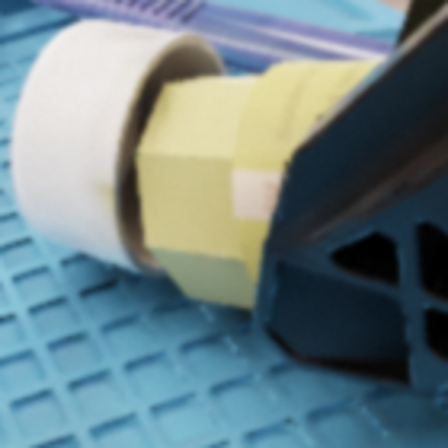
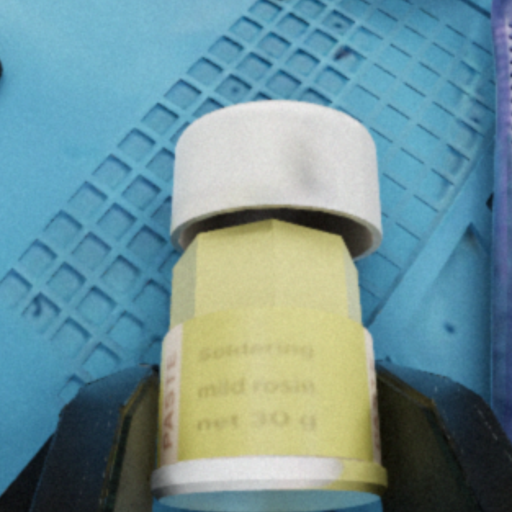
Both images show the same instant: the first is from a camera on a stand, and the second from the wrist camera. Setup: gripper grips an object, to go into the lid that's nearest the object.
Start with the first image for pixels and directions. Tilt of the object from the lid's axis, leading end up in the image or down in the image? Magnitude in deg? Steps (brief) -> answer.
Leading end at (199, 182)
10 mm back along its center line: (267, 187)
If it were straight, that would be at (270, 201)
The difference has a component of 12.8 px up in the image
At about 7.69 px/mm, that's 12.8 / 7.69 = 1.7 mm
Its rear end leans asin(1.7 / 10) = 10° that way, so its leading end points down in the image
So: down, 10°
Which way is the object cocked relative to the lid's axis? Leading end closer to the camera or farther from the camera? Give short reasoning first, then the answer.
Leading end at (199, 182)
10 mm back along its center line: (267, 187)
If it were straight, that would be at (270, 201)
The difference has a component of 3.7 px closer to the camera
At about 3.01 px/mm, that's 3.7 / 3.01 = 1.2 mm
Its rear end leans asin(1.2 / 10) = 7° that way, so its leading end points farther from the camera
So: farther
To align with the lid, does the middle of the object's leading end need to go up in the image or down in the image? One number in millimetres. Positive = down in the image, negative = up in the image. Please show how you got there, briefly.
Leading end at (199, 182), lid at (178, 154)
Gap along the axis ≈ 3.5 mm
Pushed straight in, it lands at (176, 175)
Its miss has a component of 21.4 px down in the image
Scale that way ≈ 7.12 px/mm
Offset = 21.4 / 7.12 = 3.0 mm
So: -3.0
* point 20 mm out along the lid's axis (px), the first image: (324, 191)
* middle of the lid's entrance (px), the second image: (276, 244)
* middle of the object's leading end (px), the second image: (265, 268)
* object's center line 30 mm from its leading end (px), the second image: (268, 448)
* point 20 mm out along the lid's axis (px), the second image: (276, 366)
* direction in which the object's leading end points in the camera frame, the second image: [0.00, -0.88, 0.47]
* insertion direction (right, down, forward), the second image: [0.01, -0.96, 0.28]
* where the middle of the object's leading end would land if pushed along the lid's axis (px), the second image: (265, 248)
